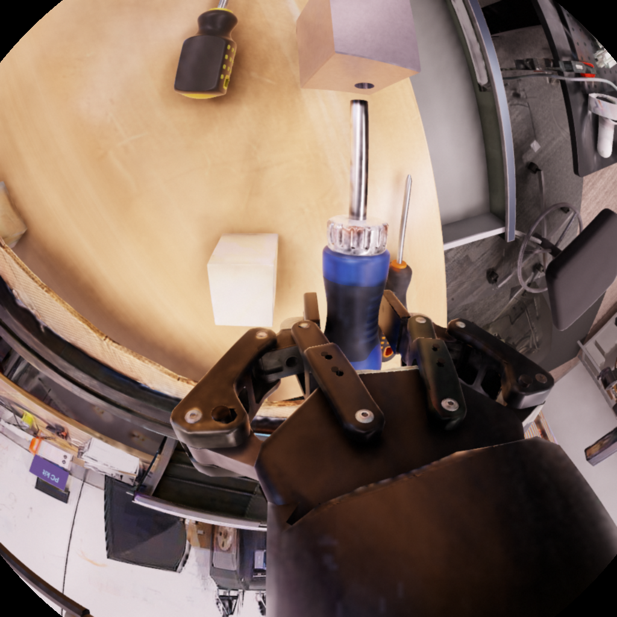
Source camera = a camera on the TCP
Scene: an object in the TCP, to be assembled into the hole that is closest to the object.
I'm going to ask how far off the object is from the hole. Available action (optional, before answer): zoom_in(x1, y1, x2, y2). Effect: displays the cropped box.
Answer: zoom_in(320, 50, 430, 160)
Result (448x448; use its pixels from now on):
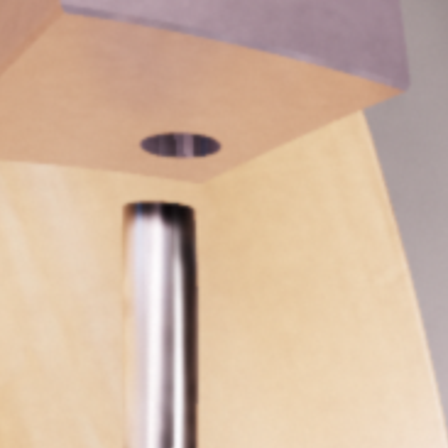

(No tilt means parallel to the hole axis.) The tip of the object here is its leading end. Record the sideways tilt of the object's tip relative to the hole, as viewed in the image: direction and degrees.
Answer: Right, 3°

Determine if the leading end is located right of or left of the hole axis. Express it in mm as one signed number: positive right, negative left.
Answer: -2.9

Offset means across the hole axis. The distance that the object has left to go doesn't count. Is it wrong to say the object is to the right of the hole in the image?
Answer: Yes

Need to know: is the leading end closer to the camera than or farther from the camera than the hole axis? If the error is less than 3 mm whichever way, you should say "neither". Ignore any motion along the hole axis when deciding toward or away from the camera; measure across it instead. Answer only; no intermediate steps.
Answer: neither

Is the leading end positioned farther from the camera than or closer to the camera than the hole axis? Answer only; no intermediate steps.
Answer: Closer
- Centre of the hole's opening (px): (180, 145)
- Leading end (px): (158, 208)
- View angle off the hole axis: 70°
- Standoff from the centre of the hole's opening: 8.8 mm
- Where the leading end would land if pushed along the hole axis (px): (153, 139)
